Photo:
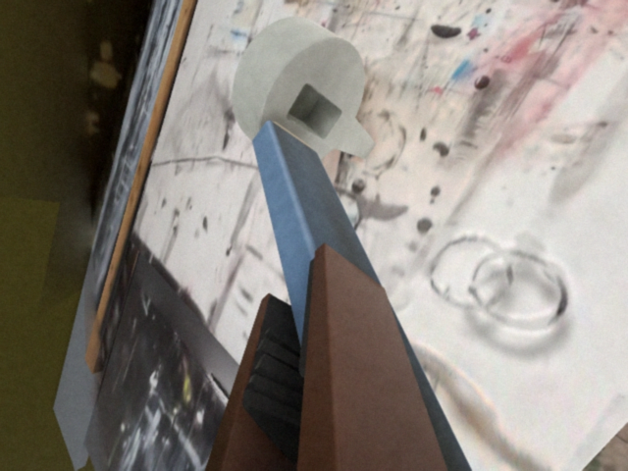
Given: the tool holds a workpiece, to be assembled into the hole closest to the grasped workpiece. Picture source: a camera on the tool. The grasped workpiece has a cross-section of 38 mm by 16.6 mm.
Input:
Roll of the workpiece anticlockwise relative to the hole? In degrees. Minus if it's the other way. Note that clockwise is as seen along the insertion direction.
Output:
-1
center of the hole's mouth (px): x=316, y=114
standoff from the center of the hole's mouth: 8 mm

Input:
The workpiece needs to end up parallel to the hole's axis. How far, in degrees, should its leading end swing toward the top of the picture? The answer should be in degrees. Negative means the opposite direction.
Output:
-12

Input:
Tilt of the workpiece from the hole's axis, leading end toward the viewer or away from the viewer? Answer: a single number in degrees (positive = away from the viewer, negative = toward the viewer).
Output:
20

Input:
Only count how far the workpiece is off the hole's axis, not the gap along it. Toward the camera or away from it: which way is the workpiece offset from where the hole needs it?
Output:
Toward

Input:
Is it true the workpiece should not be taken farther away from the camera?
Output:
No
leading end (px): x=284, y=144

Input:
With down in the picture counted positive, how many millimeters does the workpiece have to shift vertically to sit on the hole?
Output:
-25 mm

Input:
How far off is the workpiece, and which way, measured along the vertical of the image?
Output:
25 mm toward the bottom
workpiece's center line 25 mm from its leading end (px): x=294, y=169
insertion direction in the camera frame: [-0.61, -0.68, 0.41]
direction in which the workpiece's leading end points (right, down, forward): [-0.27, -0.75, 0.61]
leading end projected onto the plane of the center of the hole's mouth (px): x=277, y=136
